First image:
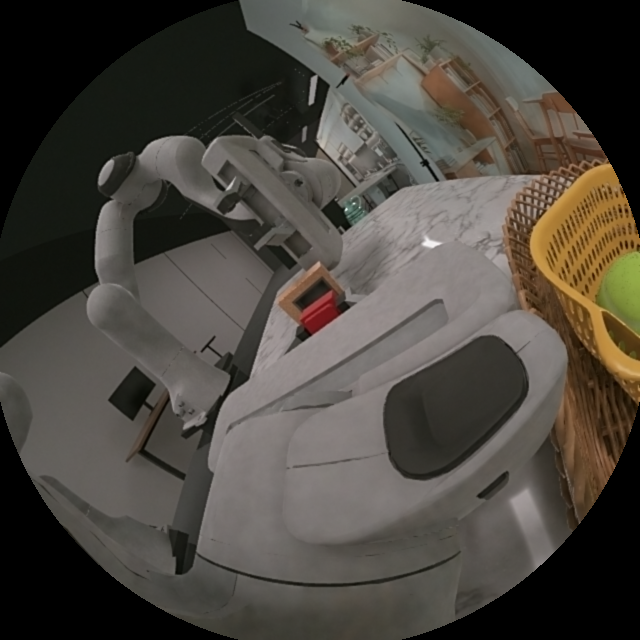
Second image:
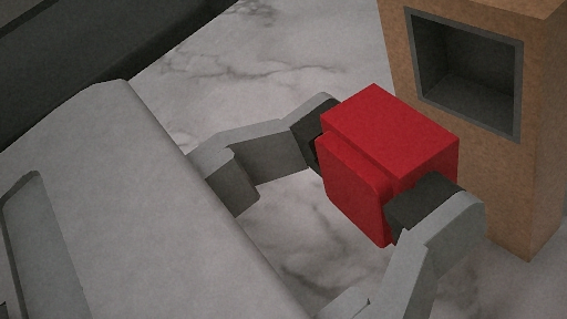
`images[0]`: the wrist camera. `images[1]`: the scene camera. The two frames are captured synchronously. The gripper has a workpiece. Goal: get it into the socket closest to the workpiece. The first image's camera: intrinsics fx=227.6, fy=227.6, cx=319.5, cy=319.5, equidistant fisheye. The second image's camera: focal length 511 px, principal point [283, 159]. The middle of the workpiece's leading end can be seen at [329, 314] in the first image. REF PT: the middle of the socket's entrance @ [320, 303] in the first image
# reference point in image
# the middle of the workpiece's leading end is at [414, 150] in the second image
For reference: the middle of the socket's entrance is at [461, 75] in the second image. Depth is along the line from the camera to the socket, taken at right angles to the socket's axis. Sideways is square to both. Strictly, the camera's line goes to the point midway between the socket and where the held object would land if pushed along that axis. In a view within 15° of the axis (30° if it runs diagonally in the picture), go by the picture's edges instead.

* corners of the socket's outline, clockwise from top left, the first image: [294, 302], [321, 279], [344, 304], [318, 325]
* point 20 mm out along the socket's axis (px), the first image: [321, 312]
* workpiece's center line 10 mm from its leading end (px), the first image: [328, 319]
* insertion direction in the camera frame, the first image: [-0.06, -0.44, 0.89]
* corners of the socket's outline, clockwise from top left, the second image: [410, 13], [515, 46], [512, 136], [422, 97]
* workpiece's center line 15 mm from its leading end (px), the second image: [373, 177]
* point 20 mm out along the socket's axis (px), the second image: [418, 116]
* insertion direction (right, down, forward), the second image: [0.72, -0.63, 0.27]
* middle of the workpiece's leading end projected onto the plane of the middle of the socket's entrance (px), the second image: [479, 88]
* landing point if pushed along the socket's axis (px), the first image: [326, 301]

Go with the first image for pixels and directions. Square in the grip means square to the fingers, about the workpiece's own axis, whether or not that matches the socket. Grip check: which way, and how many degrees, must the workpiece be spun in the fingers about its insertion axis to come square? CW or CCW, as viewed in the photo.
CCW 2°

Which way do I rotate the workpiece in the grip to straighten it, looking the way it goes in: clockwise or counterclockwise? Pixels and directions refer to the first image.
counterclockwise

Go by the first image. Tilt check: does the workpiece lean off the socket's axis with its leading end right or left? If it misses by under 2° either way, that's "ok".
right

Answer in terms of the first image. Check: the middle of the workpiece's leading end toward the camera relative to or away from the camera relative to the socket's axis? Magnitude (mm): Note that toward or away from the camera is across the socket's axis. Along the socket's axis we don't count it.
toward, 0.9 mm

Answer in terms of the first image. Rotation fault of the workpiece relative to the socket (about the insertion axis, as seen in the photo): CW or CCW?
CW

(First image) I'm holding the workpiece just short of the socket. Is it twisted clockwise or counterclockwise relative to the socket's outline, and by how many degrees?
Clockwise, 2 degrees.

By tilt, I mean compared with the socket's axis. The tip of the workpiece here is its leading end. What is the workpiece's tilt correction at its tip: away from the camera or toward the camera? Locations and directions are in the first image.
The tip needs 2° toward the camera.

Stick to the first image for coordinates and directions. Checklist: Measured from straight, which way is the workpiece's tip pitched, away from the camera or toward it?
The tip is pitched 2° away from the camera.

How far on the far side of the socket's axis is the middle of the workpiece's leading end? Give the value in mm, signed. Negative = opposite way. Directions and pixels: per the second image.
-1.4

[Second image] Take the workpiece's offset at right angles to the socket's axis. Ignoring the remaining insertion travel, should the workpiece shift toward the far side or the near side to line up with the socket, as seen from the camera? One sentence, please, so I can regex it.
It should shift toward the far side.
